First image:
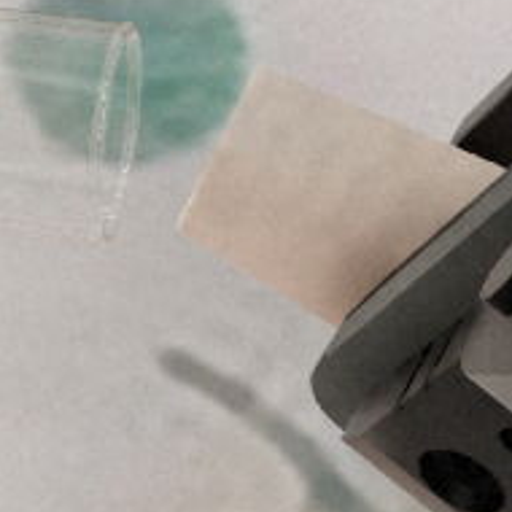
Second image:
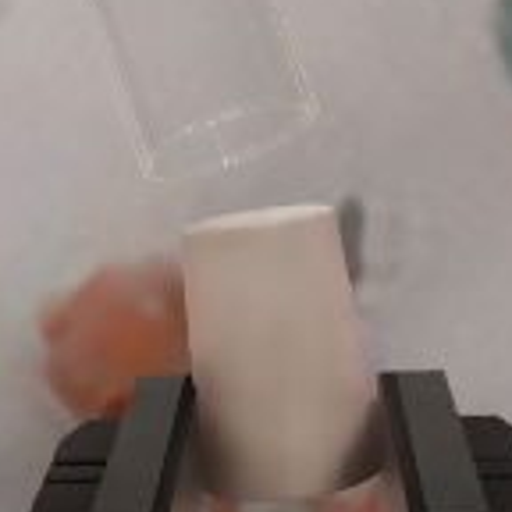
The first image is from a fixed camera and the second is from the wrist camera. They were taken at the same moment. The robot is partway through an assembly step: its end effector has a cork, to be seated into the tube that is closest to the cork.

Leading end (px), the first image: [216, 145]
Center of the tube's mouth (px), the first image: [121, 135]
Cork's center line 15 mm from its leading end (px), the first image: [376, 228]
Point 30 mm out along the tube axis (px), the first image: [476, 183]
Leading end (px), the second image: [256, 217]
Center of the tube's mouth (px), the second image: [231, 143]
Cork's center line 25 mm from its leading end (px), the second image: [292, 455]
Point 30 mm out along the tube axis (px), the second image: [331, 420]
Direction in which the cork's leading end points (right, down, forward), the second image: [-0.15, -0.99, -0.06]
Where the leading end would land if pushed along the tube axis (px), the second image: [229, 143]
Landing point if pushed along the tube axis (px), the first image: [121, 132]
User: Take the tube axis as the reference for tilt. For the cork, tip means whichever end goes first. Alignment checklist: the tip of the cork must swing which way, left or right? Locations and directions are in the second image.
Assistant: left
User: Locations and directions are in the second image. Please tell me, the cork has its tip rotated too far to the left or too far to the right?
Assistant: Too far to the right.
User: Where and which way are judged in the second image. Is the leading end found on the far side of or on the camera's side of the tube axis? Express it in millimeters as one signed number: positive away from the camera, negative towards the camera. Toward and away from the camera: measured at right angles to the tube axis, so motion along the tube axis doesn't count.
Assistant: -0.5
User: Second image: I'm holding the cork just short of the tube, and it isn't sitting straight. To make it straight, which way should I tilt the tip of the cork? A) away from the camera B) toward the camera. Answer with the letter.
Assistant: A
